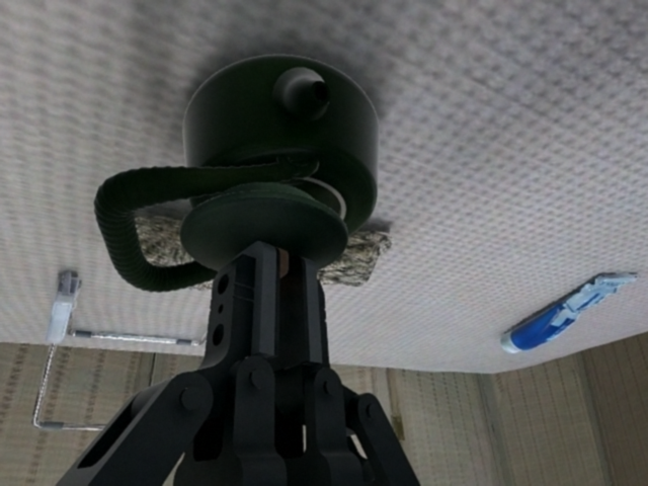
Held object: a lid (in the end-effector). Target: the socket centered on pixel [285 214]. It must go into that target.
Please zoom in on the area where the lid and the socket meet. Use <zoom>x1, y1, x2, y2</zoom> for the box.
<zoom>70, 40, 360, 330</zoom>
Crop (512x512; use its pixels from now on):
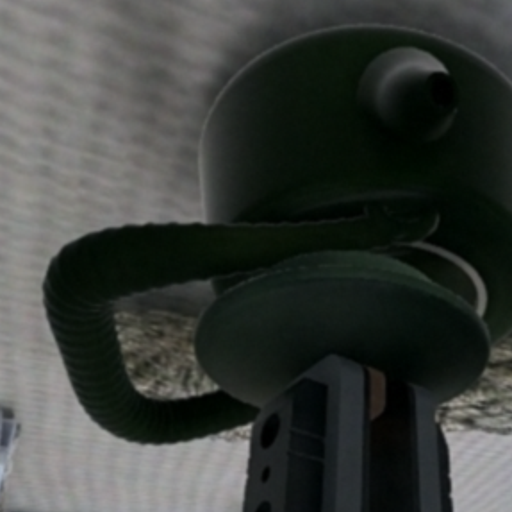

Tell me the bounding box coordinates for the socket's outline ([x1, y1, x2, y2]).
[278, 243, 478, 358]

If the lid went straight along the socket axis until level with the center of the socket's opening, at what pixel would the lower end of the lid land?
[347, 246]

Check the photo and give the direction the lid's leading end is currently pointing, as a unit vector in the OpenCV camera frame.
[-0.05, -0.87, 0.48]

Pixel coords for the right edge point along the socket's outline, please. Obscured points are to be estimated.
[478, 307]

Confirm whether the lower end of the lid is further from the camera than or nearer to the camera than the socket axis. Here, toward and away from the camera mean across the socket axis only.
Nearer

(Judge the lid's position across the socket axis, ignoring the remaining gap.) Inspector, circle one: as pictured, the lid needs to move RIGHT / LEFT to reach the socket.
Right

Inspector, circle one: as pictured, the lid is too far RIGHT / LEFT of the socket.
Left

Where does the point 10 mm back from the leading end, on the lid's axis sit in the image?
[346, 349]

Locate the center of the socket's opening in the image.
[379, 307]

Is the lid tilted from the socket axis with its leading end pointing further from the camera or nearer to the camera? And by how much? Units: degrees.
Nearer, 1°

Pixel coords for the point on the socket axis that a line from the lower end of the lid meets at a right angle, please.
[381, 366]

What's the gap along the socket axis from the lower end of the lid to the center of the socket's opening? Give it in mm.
17.7 mm

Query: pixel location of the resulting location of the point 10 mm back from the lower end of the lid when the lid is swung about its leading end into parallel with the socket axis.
[347, 348]

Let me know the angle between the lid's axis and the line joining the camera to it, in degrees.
57°

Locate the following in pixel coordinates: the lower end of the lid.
[347, 309]
